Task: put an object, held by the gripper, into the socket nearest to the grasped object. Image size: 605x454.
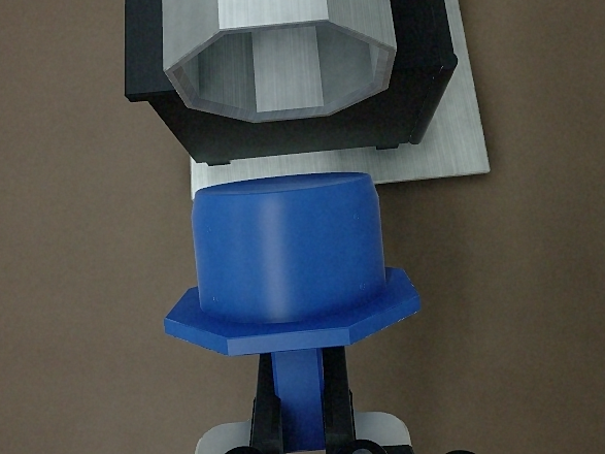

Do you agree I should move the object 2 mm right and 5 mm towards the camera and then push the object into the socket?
Not yet. Swing the object's rear end 19.9 deg towards the camera, pivoting on its leading end. Then make that move, and slide it straight in.
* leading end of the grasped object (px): [283, 182]
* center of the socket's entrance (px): [284, 80]
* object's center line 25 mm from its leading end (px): [292, 276]
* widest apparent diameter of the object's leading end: 179 px
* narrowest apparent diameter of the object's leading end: 16 px
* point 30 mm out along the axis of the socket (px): [293, 189]
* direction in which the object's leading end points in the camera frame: [-0.09, -0.99, -0.05]
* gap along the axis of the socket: 27 mm
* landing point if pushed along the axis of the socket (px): [276, 88]
